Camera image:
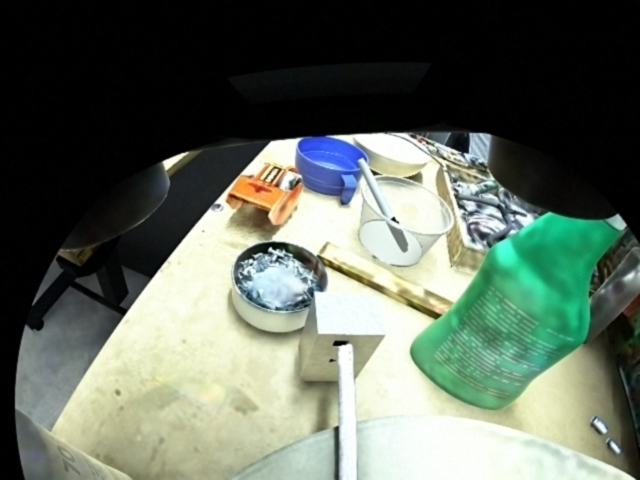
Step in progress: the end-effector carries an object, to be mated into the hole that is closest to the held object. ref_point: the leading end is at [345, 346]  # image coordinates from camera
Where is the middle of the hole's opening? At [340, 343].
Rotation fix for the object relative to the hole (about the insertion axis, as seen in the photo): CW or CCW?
CW
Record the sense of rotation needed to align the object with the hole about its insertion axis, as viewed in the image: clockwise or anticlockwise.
clockwise
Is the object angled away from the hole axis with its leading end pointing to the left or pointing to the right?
Right
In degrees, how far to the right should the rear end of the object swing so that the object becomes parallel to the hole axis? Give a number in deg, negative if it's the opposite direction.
+6
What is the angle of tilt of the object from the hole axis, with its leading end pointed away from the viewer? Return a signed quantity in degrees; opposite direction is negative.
+1
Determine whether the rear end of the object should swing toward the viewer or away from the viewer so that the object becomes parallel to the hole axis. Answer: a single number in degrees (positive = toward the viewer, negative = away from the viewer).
-1
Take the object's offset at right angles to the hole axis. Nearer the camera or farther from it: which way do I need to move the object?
Farther from it.
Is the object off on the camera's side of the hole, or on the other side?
the camera's side
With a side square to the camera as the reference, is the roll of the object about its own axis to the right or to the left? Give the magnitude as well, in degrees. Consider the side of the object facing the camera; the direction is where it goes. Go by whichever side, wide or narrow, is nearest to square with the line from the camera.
Can't tell exactly from this view: somewhere between 25° left and 9° right. I'd look again from closer, or from another side.
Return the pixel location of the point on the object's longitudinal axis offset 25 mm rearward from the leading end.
[346, 382]
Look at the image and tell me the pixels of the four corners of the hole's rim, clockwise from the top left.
[334, 340], [349, 340], [346, 346], [332, 345]
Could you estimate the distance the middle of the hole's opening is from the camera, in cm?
21.8 cm
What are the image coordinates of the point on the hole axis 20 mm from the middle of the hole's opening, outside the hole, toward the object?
[344, 370]
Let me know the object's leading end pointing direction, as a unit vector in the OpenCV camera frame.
[0.02, -0.67, 0.74]
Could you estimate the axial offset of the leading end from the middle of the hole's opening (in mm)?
7.1
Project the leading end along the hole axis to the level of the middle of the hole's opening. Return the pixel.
[344, 337]
